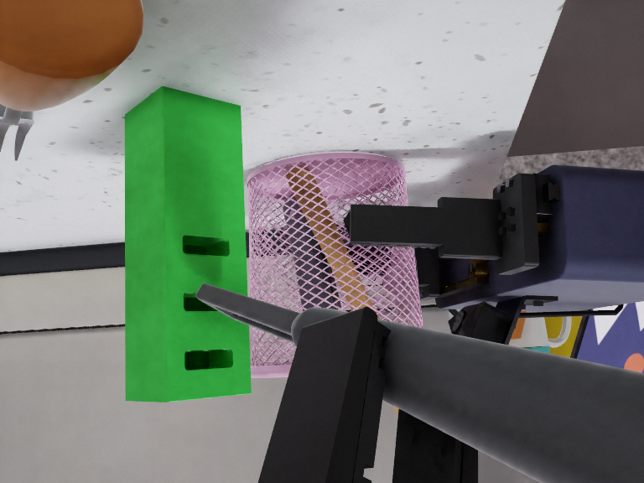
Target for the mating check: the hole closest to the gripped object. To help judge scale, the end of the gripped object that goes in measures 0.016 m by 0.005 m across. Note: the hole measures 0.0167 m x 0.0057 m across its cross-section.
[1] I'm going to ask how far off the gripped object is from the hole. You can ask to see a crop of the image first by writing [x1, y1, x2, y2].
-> [110, 180, 310, 380]
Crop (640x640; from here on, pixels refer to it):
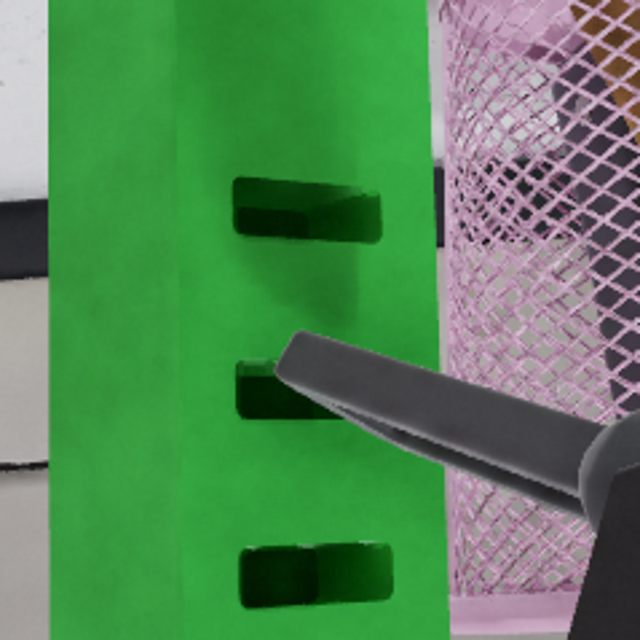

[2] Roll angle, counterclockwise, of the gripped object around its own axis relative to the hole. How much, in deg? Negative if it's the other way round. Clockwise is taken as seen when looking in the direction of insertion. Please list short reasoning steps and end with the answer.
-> Across its leading end, its midline runs from [325, 408] to [352, 361]
Matched to the hole, that would run from [336, 411] to [341, 358]
So it's rolled about 27° clockwise
Final answer: -27

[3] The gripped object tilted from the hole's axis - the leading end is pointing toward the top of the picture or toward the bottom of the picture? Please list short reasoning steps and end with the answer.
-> Leading end at [338, 384]
30 mm back along its center line: [488, 438]
If it were straight, that would be at [527, 347]
The difference has a component of 81.0 px toward the bottom of the picture
At about 12.16 px/mm, that's 81.0 / 12.16 = 6.7 mm
Its rear end leans asin(6.7 / 30) = 13° that way, so its leading end points toward the top of the picture
Final answer: Up

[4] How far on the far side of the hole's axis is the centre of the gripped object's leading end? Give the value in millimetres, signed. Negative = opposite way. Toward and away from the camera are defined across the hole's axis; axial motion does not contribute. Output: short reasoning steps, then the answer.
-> Leading end at [338, 384], hole at [313, 389]
Gap along the axis ≈ 4.9 mm
Pushed straight in, it lands at [312, 390]
Its miss has a component of 1.2 px to the near side
Scale that way ≈ 9.06 px/mm
Offset = 1.2 / 9.06 = 0.1 mm
Final answer: -0.1

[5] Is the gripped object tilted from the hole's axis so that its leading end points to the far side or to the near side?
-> Far side

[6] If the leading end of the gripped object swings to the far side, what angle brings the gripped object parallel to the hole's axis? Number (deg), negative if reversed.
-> -10
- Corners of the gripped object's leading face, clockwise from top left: [292, 326], [409, 395], [383, 441], [265, 373]
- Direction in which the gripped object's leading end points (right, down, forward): [-0.55, -0.07, 0.83]
